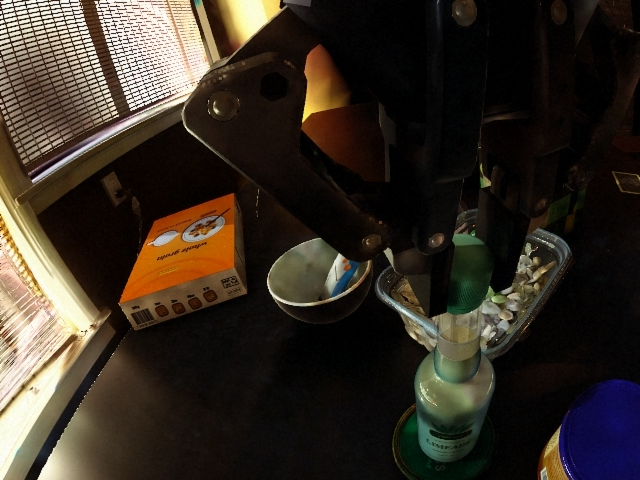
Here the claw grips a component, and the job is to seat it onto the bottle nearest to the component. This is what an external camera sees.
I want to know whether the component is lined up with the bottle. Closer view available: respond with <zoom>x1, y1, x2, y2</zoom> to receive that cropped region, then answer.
<zoom>380, 220, 520, 360</zoom>
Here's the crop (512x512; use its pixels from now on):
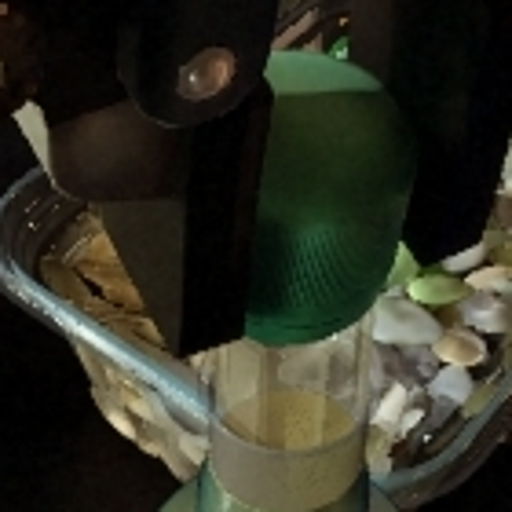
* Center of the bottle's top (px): (295, 295)
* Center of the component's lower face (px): (282, 254)
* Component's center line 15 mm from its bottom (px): (296, 168)
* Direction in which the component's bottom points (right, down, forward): [0.21, 0.71, 0.67]
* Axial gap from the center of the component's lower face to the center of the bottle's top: 7.4 mm
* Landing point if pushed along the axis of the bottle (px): (281, 298)
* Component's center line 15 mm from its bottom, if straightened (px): (282, 152)
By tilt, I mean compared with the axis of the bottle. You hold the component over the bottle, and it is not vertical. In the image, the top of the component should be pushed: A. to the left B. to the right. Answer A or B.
A
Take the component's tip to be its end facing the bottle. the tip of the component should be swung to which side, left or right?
right
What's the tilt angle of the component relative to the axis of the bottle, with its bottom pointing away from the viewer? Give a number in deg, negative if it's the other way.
9
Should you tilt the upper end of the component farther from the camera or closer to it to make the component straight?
farther
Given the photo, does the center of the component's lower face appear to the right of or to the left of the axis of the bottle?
Left
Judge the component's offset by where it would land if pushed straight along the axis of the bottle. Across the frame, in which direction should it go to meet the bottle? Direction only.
right
